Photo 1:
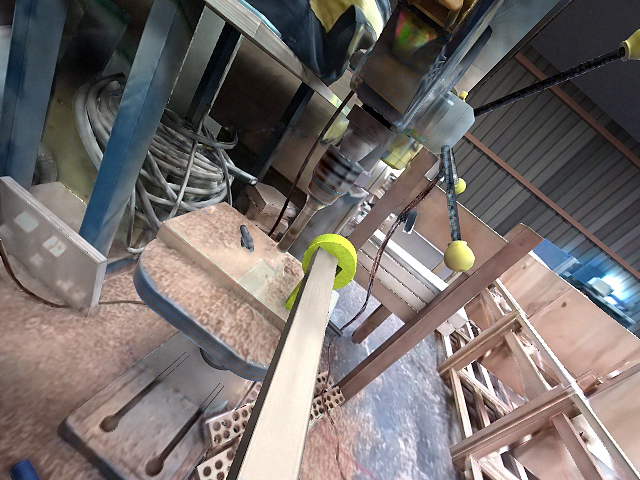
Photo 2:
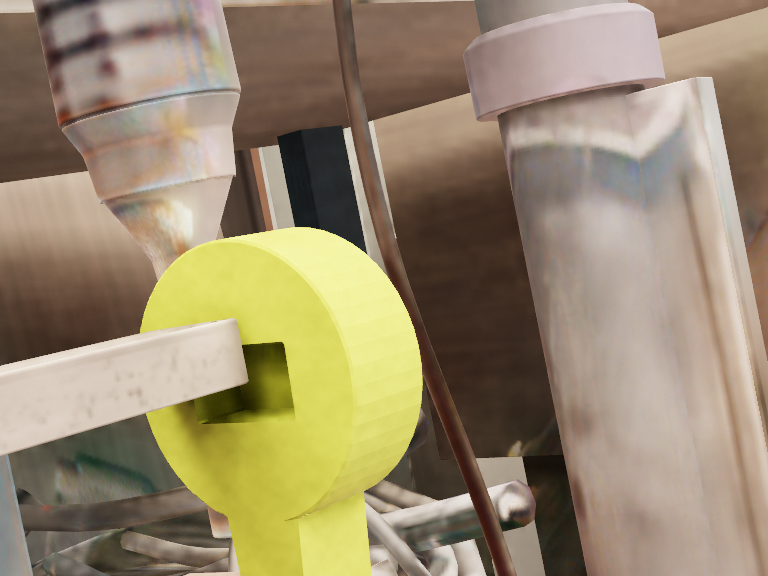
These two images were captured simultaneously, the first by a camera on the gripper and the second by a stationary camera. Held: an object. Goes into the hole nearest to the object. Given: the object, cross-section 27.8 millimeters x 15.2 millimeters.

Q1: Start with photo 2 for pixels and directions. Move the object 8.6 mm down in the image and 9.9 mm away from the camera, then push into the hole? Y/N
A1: No. That move goes the wrong way. Roll the object 3 deg clockwise, as seen from its rear end. Shift the object 8.6 mm down in the image and 9.9 mm towards the camera. Then slide it straight in.
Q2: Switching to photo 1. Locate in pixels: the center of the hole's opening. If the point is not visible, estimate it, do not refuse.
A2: (328, 266)
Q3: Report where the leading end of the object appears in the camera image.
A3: (325, 257)
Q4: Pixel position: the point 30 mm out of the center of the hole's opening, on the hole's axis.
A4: (325, 278)
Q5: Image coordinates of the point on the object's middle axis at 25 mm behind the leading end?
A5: (322, 266)
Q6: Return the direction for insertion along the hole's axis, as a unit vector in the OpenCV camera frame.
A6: [0.15, -0.36, 0.92]
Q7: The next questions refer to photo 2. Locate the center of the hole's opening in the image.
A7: (239, 384)
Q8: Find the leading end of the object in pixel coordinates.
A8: (198, 356)
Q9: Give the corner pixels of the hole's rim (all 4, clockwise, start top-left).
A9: (185, 349), (283, 341), (296, 420), (197, 424)
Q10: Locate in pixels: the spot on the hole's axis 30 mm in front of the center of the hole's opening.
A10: (144, 411)
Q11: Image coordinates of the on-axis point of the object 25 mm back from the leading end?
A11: (121, 376)
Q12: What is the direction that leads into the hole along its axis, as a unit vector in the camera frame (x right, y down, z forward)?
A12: [0.59, -0.14, 0.80]
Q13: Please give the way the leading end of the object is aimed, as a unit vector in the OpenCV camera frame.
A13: [0.58, -0.14, 0.81]
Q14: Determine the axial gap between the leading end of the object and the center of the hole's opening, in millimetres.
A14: 0.3
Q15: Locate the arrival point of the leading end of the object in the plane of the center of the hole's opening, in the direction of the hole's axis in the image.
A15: (199, 356)
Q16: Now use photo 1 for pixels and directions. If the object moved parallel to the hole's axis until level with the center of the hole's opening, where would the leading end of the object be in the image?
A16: (325, 256)
